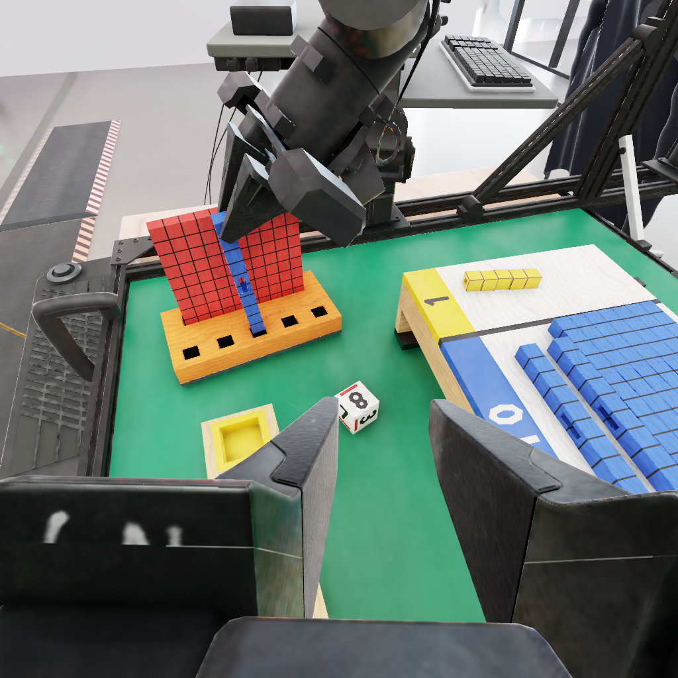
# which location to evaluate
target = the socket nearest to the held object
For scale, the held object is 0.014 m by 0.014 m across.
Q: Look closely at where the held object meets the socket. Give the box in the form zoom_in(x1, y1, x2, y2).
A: zoom_in(200, 280, 300, 380)
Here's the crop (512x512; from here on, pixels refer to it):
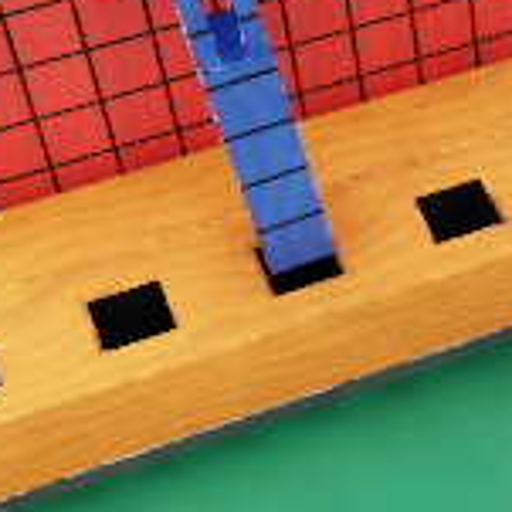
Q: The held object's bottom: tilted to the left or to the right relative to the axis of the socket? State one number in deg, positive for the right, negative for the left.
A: 4
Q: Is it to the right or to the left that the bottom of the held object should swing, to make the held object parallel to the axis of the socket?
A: Left
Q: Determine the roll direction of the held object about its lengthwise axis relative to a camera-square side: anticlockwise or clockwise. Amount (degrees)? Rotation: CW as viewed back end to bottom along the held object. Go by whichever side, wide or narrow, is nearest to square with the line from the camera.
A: Anticlockwise, 2°
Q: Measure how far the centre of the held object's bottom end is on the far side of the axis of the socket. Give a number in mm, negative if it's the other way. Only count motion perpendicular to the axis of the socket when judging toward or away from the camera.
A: 2
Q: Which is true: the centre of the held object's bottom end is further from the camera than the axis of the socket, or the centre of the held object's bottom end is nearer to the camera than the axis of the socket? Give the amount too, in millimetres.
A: Further, 2 mm
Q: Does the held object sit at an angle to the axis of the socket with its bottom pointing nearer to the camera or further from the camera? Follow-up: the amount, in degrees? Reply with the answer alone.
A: Further, 4°
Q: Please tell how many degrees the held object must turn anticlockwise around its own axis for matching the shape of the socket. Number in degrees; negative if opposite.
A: 2
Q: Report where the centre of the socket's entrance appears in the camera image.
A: [298, 258]
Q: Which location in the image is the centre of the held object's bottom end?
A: [294, 240]
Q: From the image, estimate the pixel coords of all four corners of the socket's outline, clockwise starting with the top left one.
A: [249, 245], [323, 222], [347, 272], [272, 296]
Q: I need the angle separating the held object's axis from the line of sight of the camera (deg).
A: 41°
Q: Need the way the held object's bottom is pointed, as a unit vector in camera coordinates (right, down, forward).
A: [0.05, 0.60, 0.80]
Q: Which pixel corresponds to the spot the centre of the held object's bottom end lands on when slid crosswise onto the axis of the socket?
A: [296, 247]
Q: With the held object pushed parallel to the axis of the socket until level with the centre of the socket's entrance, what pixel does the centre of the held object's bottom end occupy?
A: [297, 251]
